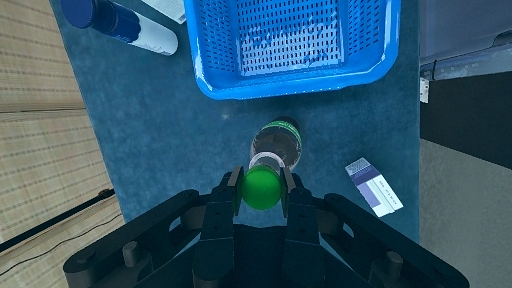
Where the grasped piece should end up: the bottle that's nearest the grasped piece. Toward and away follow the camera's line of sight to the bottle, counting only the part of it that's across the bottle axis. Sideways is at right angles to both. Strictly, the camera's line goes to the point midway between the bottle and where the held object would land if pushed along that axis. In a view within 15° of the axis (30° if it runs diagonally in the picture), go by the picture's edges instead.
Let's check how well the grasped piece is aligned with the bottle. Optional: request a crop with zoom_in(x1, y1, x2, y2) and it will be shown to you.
zoom_in(220, 130, 320, 230)
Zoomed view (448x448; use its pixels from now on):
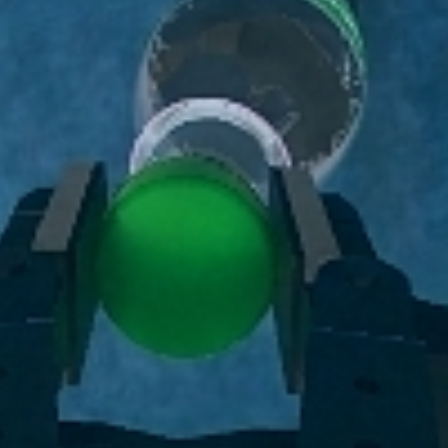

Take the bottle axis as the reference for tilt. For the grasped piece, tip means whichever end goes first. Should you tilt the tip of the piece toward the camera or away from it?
toward

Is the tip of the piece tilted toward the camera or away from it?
away

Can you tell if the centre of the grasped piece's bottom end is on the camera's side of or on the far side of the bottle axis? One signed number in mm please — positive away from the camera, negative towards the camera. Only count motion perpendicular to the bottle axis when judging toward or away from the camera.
3

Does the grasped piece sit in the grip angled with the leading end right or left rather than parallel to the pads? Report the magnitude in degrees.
0.1° right

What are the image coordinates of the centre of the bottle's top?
[194, 210]

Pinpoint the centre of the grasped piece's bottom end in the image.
[186, 241]

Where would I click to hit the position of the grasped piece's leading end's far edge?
[153, 320]

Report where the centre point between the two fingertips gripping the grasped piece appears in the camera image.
[186, 228]

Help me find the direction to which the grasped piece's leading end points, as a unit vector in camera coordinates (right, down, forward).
[0.04, -0.06, 1.00]

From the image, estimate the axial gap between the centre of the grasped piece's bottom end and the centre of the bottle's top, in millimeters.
7

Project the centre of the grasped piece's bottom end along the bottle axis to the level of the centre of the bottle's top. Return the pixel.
[193, 225]
